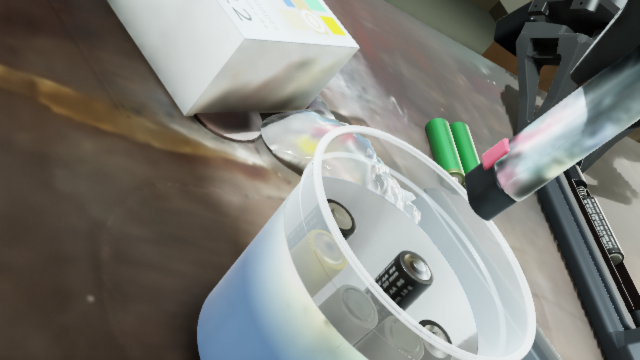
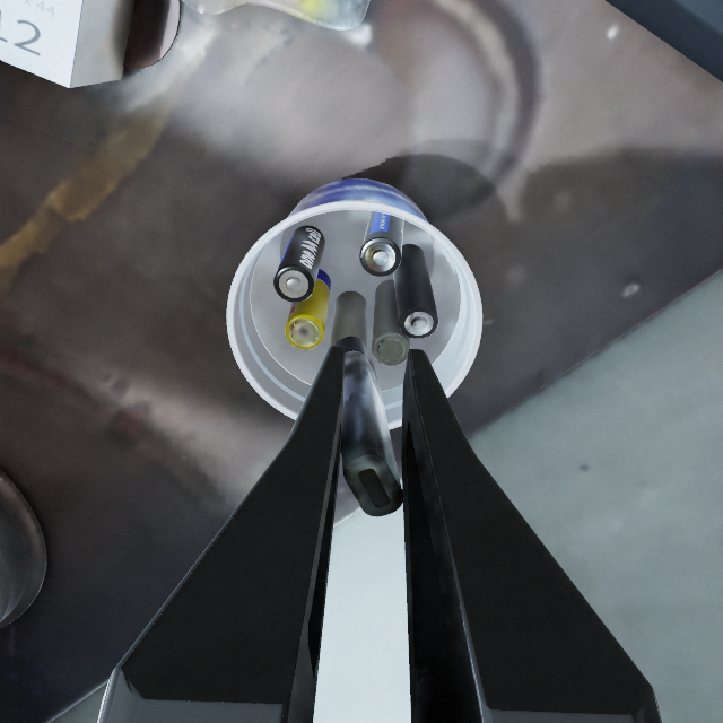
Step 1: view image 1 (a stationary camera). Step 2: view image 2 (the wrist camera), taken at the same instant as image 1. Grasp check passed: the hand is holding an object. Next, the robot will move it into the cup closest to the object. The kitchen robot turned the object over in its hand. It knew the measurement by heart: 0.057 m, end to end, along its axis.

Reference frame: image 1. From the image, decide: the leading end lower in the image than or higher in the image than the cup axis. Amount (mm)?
0 mm
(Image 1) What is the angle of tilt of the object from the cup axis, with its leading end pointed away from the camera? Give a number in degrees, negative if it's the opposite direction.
-1
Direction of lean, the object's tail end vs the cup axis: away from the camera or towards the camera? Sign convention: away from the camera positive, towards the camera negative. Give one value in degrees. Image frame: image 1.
1
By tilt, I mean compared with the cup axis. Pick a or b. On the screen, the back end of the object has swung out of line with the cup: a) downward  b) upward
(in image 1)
a
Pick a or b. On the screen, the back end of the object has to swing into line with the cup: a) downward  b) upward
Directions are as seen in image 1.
b
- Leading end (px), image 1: (475, 198)
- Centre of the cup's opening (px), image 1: (431, 234)
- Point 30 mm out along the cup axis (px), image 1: (508, 167)
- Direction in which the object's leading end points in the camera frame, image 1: [-0.67, 0.56, 0.49]
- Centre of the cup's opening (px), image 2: (354, 330)
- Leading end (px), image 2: (354, 359)
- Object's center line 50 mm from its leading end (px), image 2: (371, 467)
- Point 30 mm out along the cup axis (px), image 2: (352, 377)
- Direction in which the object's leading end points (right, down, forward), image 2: [-0.08, -0.48, 0.88]
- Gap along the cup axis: 18 mm
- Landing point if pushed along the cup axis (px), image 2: (355, 333)
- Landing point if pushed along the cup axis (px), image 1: (431, 236)
